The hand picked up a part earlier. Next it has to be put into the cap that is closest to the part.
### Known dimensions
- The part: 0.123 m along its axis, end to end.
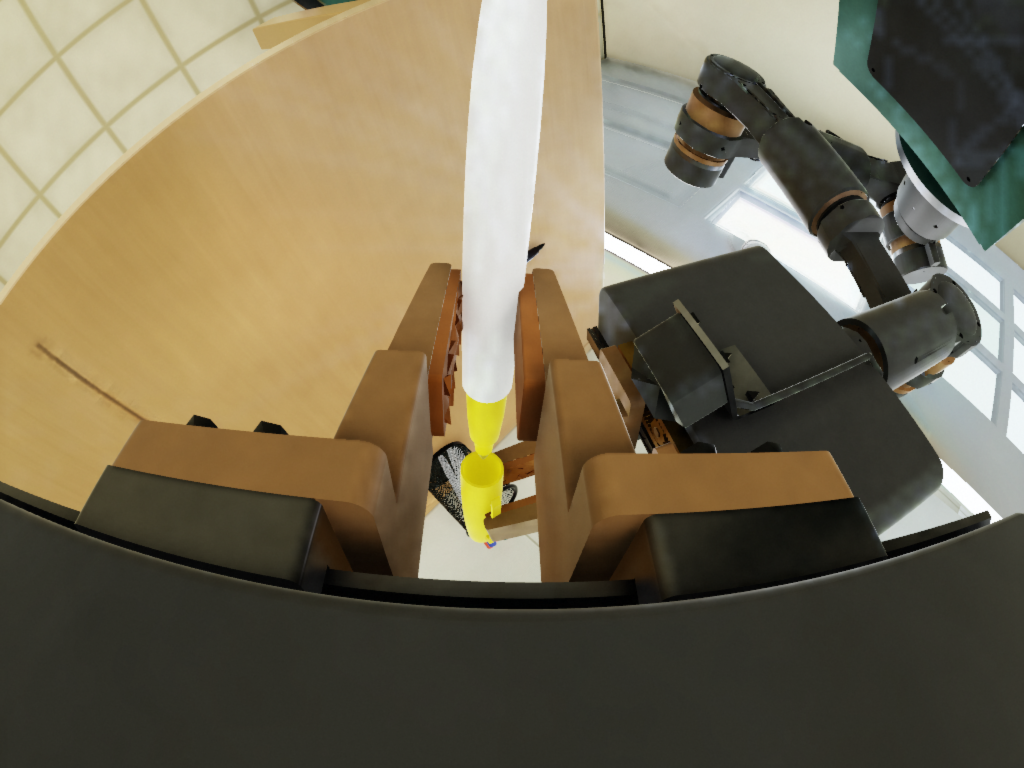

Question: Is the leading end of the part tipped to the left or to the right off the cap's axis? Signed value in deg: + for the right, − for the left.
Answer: -1

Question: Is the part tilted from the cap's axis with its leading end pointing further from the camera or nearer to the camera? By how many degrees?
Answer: 1° further

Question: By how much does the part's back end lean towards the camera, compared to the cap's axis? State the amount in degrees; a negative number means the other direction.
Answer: 1

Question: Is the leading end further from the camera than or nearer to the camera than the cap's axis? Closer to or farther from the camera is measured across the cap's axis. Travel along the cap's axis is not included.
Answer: Further

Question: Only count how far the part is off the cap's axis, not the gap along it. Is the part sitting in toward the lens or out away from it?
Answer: out

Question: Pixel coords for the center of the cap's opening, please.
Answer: (482, 468)

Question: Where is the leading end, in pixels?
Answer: (483, 458)

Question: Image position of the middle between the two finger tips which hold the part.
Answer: (490, 296)

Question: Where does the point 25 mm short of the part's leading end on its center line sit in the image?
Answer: (485, 410)

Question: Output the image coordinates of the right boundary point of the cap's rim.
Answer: (501, 469)

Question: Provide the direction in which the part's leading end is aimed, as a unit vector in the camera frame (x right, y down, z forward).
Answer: [-0.08, 0.63, 0.78]

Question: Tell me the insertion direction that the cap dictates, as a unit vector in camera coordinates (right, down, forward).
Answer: [-0.06, 0.65, 0.76]

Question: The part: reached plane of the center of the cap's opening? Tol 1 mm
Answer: Yes

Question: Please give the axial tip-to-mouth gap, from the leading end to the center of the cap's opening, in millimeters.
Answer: 0.2

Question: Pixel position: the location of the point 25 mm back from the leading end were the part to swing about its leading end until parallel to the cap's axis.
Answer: (484, 409)

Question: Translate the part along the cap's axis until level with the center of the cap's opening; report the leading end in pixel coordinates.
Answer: (483, 458)

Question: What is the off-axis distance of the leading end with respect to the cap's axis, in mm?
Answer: 3.7

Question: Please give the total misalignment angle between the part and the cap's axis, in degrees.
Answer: 2
